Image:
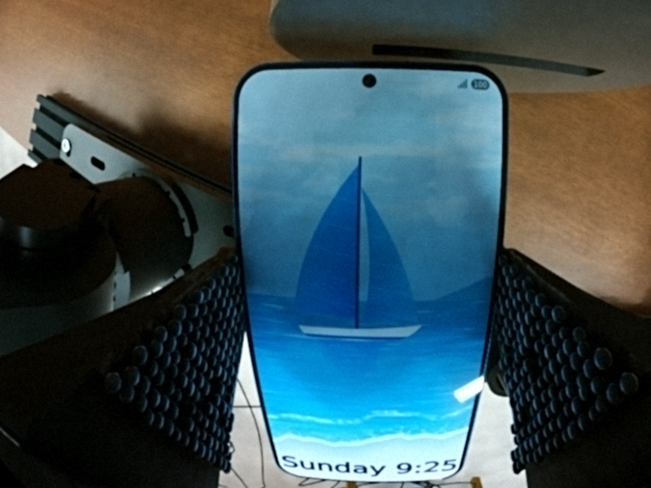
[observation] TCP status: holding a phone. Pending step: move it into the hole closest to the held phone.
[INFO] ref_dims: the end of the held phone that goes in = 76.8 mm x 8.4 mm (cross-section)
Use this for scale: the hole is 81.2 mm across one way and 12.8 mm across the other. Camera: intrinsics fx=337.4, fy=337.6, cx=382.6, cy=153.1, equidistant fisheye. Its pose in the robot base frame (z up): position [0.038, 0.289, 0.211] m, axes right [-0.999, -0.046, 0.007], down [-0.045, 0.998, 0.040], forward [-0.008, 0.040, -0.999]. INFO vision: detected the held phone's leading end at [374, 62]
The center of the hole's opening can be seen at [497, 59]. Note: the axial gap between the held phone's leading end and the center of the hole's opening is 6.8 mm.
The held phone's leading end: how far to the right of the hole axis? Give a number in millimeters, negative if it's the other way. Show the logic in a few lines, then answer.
Leading end at [374, 62], hole at [497, 59]
Gap along the axis ≈ 6.8 mm
Pushed straight in, it lands at [375, 38]
Its miss has a component of 123.2 px left
Scale that way ≈ 3.37 px/mm
Offset = 123.2 / 3.37 = 36.6 mm
So: -36.6
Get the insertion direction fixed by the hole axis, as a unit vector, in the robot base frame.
[0.00, -1.00, 0.00]
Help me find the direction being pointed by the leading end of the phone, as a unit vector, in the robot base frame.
[0.02, -1.00, -0.01]
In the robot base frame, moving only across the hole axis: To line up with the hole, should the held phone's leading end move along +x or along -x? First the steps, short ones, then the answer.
Move right ≈ 36.6 mm, along [-0.99, 0.00, 0.17]
Move to the far side ≈ 18.7 mm, along [-0.17, 0.00, -0.99]
x: 36.6 × -0.99 + 18.7 × -0.17 = -39.4 mm
So: -x
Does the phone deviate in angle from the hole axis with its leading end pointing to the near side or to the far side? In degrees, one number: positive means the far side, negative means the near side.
1
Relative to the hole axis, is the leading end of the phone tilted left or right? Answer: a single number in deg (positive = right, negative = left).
-1
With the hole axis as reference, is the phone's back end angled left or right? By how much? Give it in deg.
Right, 1°
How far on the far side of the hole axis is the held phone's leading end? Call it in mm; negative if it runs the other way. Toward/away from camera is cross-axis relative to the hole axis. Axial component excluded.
-18.7
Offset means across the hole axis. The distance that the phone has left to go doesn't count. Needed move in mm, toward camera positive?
-18.7 mm
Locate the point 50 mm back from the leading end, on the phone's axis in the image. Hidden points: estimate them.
[368, 244]
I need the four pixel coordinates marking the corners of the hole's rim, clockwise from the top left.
[370, 44], [608, 71], [589, 77], [372, 54]
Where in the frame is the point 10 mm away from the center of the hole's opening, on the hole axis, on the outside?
[497, 89]
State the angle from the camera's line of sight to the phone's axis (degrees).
76°
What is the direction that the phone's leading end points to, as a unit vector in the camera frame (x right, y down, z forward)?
[0.03, -1.00, -0.03]
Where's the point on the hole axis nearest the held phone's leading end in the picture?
[497, 79]
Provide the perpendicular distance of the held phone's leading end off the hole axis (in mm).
41.1 mm
